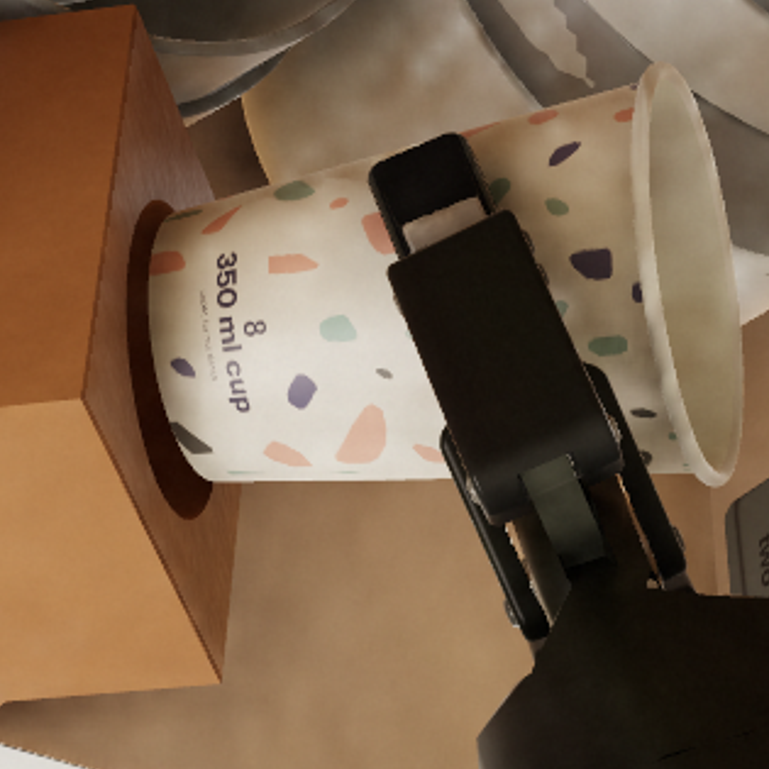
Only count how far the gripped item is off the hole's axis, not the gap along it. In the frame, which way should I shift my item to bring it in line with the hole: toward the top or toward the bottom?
bottom
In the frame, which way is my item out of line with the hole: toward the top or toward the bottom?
top
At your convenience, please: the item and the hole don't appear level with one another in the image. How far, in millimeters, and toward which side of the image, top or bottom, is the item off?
Toward the top, 2.3 mm
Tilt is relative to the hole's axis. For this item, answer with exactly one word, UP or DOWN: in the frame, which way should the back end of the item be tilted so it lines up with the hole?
DOWN
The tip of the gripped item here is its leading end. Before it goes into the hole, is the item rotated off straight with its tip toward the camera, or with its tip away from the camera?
It's rotated with its tip away from the camera.
